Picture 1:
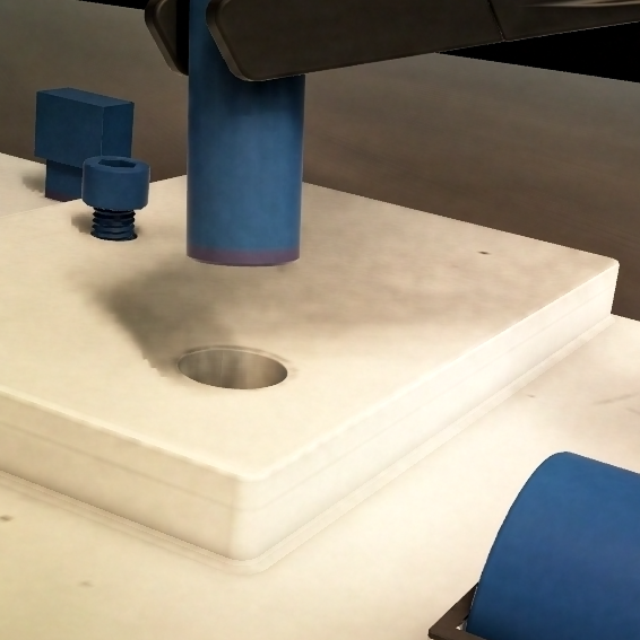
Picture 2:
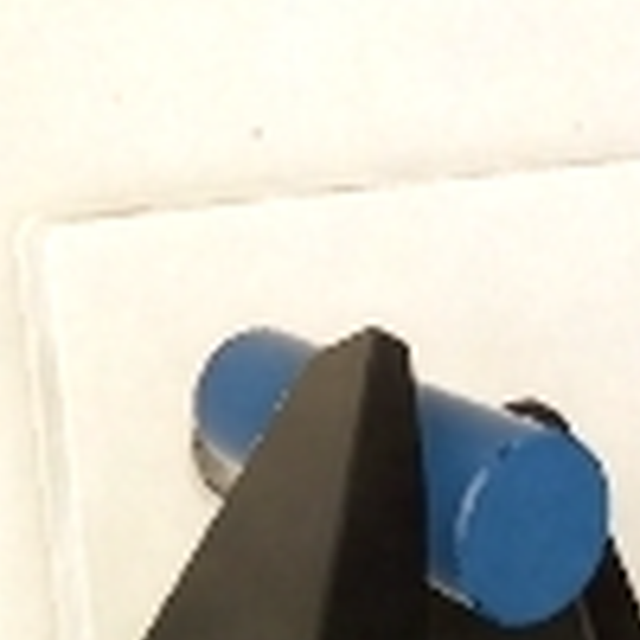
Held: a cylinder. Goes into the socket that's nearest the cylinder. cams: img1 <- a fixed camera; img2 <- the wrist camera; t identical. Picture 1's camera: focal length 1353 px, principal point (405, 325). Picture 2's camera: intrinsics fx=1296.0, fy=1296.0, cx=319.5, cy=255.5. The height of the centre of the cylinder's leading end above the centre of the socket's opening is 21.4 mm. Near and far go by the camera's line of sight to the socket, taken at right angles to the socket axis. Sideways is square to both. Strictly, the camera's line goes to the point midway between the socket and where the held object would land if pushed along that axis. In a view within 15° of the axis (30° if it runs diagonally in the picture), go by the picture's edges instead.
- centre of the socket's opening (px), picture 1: (233, 367)
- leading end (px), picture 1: (243, 258)
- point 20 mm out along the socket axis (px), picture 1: (244, 244)
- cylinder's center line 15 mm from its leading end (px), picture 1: (245, 152)
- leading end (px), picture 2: (256, 396)
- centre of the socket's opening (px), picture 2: (255, 440)
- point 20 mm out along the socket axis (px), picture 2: (313, 473)
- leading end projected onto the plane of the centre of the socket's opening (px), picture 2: (200, 370)
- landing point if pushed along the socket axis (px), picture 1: (230, 397)

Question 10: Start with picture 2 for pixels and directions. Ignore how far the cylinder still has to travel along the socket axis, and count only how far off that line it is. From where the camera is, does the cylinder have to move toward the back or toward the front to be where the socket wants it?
back

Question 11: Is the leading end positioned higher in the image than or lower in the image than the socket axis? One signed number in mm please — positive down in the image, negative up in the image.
-5

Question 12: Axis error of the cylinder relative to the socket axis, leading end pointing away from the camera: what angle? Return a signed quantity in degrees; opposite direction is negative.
-9

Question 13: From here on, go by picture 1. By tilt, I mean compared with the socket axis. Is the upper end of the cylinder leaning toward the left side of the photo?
Yes
